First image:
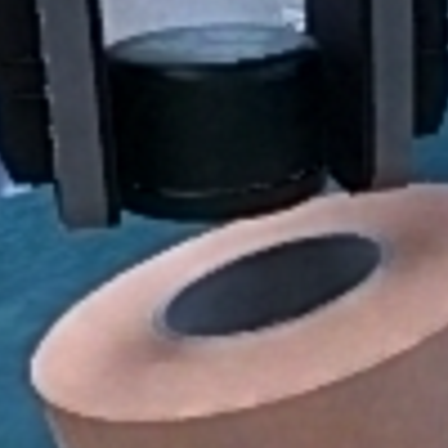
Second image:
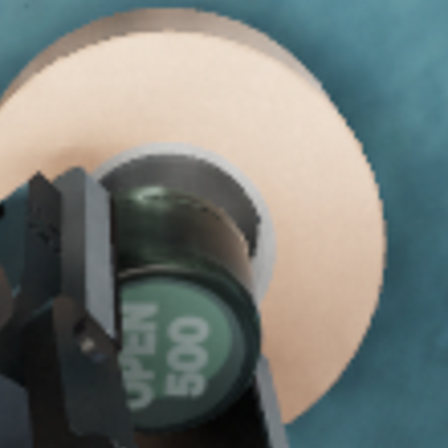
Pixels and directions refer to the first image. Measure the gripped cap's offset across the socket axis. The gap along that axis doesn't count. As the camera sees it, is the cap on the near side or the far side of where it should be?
the near side
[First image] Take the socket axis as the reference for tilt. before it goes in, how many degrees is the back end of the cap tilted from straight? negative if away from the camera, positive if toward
+6°
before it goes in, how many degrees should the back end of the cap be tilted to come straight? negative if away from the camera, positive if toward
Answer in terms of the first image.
-6°
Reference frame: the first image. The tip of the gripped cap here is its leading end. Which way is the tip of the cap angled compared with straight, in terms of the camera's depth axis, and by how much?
Away from the camera, 6°
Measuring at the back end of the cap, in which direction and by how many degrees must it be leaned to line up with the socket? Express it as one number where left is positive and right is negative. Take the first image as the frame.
+15°
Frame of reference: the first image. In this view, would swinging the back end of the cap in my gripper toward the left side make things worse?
No
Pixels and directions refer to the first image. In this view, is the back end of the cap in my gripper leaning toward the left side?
No
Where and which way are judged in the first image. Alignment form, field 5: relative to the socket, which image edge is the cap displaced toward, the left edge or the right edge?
Left edge
